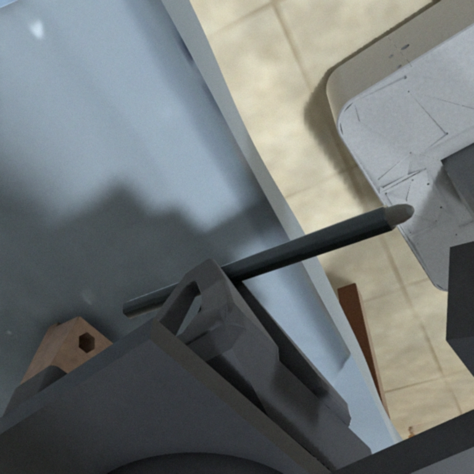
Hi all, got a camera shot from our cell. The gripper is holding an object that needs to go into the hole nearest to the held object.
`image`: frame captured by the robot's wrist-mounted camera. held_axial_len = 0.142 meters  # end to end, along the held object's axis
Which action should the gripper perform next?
Tilt the object's rear end 3 degrees up in the image and 4 degrees away from the camera, pivoting on its leading end. Shift the object 6.8 mm down in the image and 3.4 mm away from the camera. Then push it straight in.
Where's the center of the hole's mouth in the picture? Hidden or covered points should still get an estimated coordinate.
(86, 342)
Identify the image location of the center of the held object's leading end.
(129, 309)
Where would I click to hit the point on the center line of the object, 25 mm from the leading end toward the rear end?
(162, 297)
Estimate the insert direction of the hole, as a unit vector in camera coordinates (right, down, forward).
[-0.76, 0.36, 0.54]
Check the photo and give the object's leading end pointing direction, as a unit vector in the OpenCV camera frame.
[-0.74, 0.30, 0.61]
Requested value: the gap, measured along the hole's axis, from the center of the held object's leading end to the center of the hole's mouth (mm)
42.4
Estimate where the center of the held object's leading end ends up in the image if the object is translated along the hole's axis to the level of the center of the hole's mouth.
(77, 332)
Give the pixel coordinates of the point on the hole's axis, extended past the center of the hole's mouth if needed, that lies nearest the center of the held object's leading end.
(139, 321)
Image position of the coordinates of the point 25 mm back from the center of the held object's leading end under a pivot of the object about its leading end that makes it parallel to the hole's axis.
(164, 294)
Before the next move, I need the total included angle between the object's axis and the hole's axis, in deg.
5
